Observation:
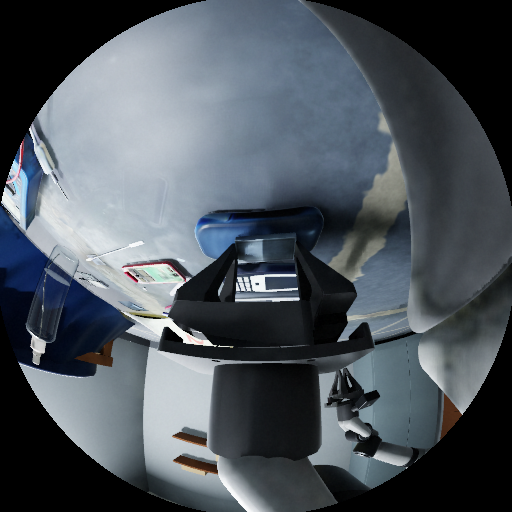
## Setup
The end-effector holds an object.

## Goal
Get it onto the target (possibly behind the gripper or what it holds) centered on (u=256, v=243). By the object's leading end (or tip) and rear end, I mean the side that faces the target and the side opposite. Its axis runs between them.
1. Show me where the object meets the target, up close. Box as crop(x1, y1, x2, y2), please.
crop(130, 110, 390, 370)
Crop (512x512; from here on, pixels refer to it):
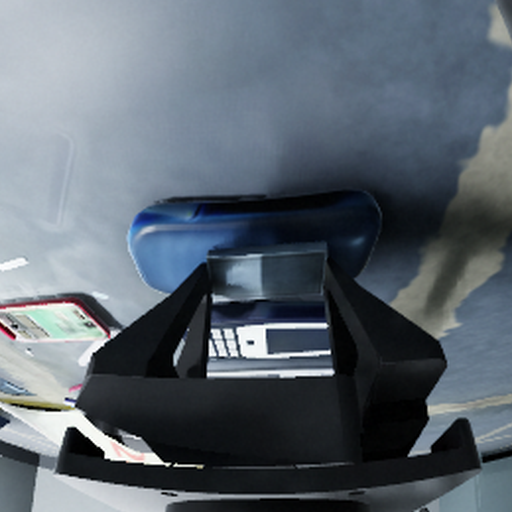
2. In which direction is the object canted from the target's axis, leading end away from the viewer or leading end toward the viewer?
away
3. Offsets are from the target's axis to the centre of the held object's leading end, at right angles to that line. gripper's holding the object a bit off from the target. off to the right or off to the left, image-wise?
to the right
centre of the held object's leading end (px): [265, 269]
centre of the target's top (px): [249, 263]
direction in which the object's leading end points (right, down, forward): [0.03, -0.76, 0.64]
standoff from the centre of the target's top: 2.9 mm
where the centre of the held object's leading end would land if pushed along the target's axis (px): [265, 263]
